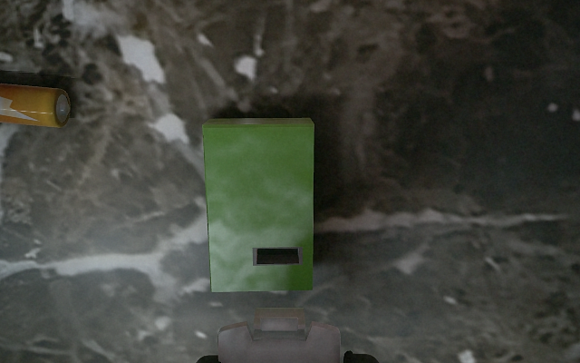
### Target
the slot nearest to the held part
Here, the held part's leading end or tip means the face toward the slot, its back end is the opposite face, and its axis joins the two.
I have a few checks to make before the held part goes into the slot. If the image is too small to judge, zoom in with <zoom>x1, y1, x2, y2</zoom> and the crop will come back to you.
<zoom>200, 203, 360, 363</zoom>
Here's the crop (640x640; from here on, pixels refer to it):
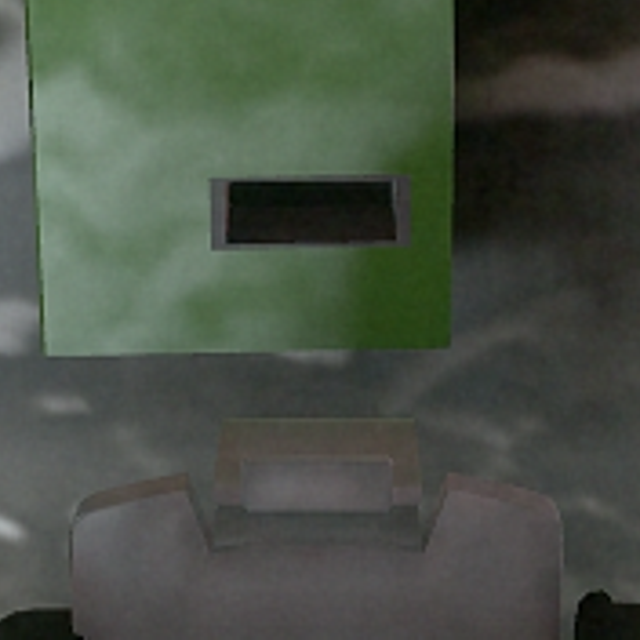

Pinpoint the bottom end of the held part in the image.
(318, 428)

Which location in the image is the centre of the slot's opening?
(311, 212)

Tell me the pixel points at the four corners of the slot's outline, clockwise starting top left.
(224, 182), (396, 180), (396, 241), (226, 244)

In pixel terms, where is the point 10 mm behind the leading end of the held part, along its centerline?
(317, 528)

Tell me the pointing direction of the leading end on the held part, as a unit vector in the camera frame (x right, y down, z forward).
[-0.02, -0.23, 0.97]

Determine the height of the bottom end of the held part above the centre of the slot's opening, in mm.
23.0 mm

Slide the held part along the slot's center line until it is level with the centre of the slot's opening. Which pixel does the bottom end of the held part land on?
(315, 251)

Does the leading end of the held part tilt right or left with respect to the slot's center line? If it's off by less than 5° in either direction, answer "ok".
ok

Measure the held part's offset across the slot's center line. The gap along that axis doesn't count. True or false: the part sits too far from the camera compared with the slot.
True

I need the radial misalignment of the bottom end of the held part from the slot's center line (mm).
2.9 mm
